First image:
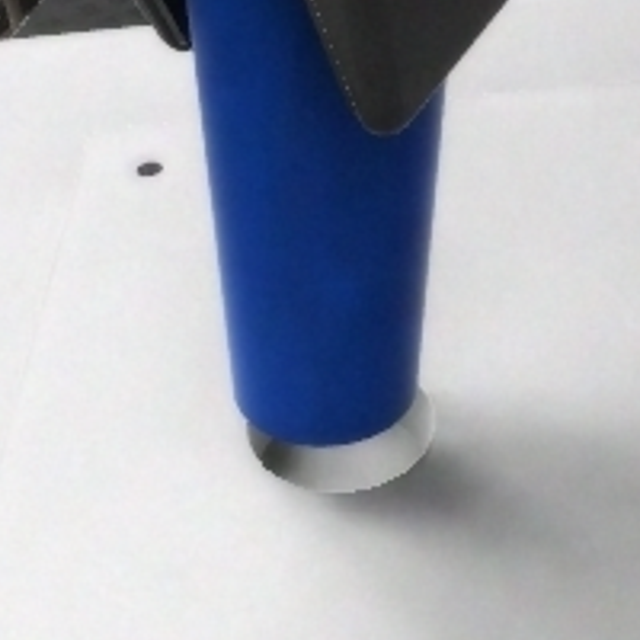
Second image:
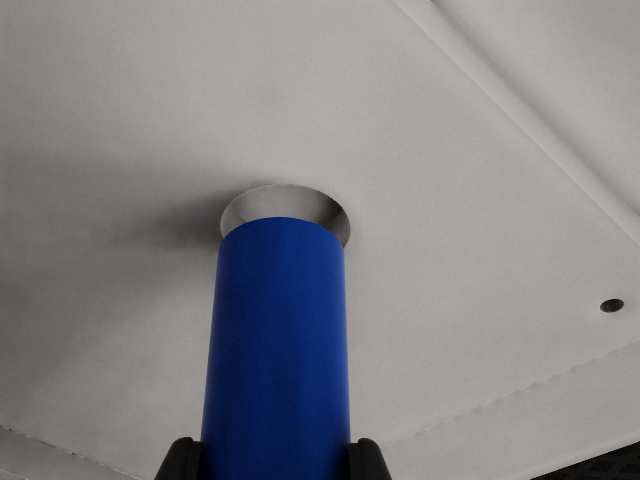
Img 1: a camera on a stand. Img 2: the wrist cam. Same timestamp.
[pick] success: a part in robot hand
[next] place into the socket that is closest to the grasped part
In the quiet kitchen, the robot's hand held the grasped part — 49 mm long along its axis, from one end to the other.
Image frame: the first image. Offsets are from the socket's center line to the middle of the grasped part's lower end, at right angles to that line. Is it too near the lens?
Yes
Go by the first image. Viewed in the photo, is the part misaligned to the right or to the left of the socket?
Left
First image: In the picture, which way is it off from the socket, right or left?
left
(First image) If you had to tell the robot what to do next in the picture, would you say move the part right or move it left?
I'd say move it right.
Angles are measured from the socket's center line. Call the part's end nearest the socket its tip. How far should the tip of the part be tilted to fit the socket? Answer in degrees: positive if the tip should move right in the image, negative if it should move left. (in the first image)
+2°
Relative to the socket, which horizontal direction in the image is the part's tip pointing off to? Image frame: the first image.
Left
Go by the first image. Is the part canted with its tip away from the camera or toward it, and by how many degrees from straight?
Tip toward the camera, 3°
